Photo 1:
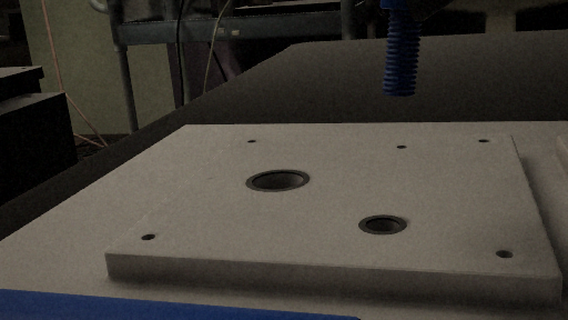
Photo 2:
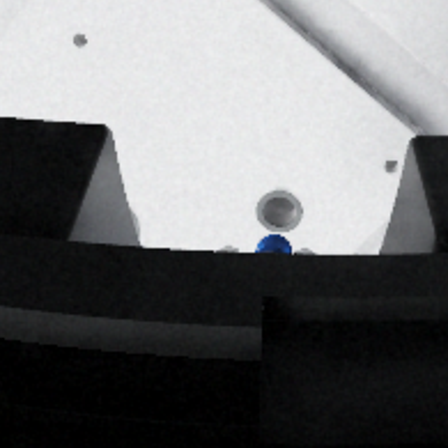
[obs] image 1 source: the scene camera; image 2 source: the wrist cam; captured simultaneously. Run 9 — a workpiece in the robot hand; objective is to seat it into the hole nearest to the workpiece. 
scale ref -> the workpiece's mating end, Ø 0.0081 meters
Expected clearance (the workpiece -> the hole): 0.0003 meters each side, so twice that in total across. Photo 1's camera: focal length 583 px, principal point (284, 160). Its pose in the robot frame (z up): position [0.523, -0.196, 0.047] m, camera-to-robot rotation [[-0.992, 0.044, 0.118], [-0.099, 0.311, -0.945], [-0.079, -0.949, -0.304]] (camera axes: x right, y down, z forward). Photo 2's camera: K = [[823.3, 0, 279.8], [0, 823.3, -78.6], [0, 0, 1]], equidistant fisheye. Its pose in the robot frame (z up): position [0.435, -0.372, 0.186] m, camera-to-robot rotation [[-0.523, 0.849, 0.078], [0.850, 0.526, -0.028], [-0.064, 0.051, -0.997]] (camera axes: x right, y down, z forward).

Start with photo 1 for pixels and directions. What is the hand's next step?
Tilt the workpiece's rear end 7° left and 4° toward the camera, pivoting on its leading end. Move the workpiece 5 mm left and 2 mm toward the camera. Then slide it straight in.
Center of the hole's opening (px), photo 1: (382, 224)
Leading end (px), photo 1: (398, 94)
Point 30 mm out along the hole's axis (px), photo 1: (379, 112)
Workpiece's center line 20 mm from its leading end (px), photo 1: (406, 10)
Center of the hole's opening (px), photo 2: (279, 211)
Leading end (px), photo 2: (274, 250)
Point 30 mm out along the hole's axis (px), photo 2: (270, 261)
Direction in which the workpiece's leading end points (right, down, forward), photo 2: [0.06, 0.09, 0.99]
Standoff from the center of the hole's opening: 34 mm
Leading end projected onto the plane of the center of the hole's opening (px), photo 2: (283, 194)
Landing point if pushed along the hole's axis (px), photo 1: (400, 221)
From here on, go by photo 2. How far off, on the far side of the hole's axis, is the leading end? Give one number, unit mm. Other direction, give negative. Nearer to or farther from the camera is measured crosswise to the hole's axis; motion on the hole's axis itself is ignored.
-5
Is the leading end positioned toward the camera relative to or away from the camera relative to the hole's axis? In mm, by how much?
Toward, 5 mm
